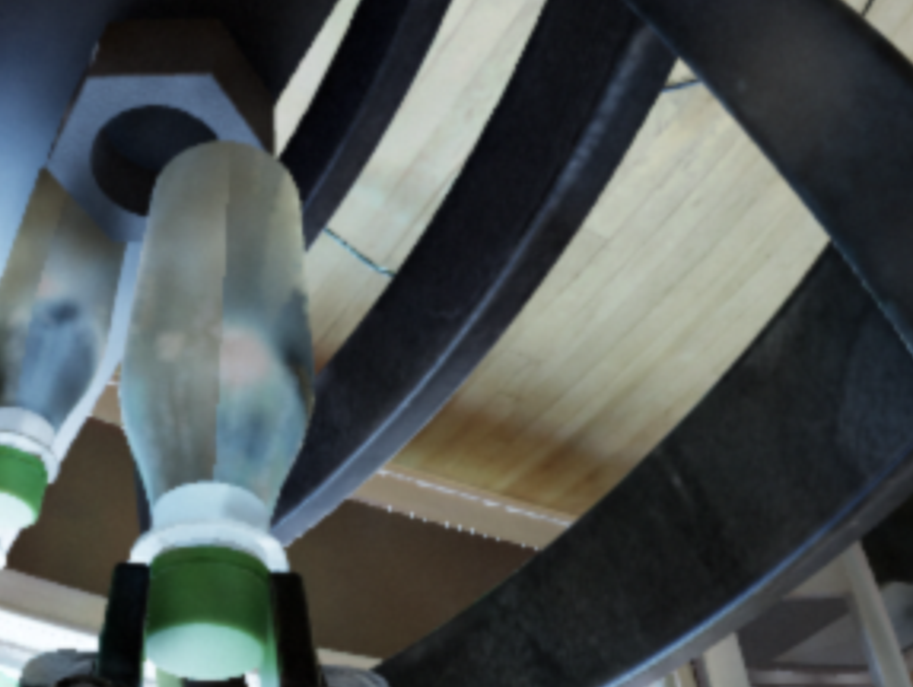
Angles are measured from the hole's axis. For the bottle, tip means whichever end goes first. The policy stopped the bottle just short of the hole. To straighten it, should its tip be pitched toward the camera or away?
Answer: Its tip should be pitched toward the camera.

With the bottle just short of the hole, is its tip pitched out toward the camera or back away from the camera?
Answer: Back away from the camera

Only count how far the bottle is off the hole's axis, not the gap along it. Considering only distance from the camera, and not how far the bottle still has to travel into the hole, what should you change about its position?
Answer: Move it farther from the camera

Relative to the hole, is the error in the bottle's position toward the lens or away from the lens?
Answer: Toward the lens

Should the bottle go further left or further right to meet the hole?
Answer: left
